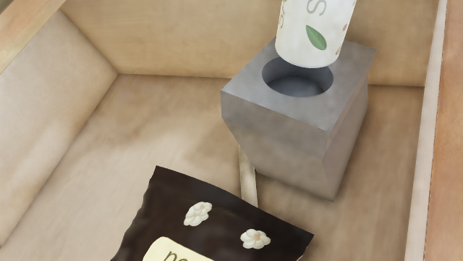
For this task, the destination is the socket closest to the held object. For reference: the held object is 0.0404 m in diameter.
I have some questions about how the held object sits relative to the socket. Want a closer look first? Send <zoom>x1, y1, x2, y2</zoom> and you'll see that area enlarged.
<zoom>220, 0, 370, 150</zoom>
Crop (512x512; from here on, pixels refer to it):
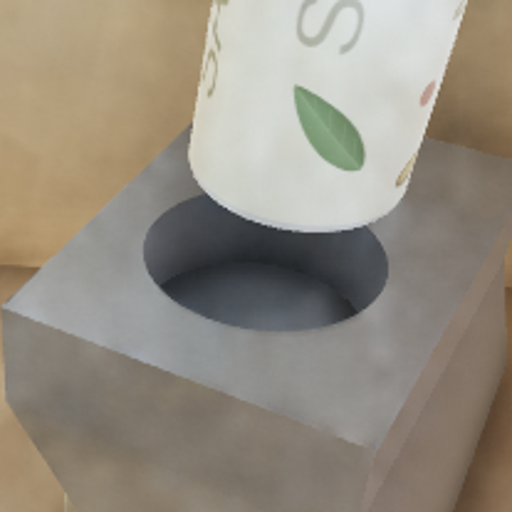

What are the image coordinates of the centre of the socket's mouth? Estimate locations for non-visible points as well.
[264, 254]

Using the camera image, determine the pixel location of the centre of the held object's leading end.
[294, 174]

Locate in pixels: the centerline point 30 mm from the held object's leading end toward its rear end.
[331, 18]

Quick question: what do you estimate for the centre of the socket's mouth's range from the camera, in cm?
20.6 cm

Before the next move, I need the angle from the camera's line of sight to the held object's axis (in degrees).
59.0°

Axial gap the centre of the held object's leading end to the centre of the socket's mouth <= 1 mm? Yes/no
No

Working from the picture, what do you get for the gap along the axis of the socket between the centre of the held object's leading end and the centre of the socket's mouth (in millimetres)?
9.6 mm

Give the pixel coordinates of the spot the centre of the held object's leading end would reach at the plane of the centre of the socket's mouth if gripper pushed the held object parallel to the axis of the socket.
[286, 217]

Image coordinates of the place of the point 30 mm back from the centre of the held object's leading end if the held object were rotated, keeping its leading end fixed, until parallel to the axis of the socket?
[322, 16]

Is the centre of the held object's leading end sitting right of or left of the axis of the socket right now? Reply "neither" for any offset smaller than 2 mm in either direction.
Right

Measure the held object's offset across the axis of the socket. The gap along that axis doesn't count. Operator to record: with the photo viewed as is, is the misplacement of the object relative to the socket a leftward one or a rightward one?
Rightward

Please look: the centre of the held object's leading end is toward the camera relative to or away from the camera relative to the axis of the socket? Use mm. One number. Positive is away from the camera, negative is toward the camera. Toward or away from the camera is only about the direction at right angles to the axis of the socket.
13.1

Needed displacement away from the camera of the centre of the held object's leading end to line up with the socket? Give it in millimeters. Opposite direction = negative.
-13.1
